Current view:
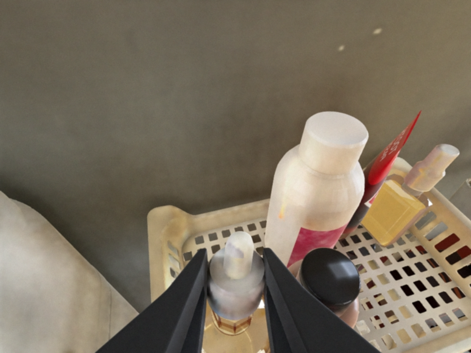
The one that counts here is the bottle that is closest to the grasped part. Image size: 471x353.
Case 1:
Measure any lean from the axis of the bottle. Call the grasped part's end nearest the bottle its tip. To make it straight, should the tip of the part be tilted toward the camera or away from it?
The tip should be tilted 11° away from the camera.

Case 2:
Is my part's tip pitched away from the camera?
No.

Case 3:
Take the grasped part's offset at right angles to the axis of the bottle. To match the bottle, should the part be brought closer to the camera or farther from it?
Closer
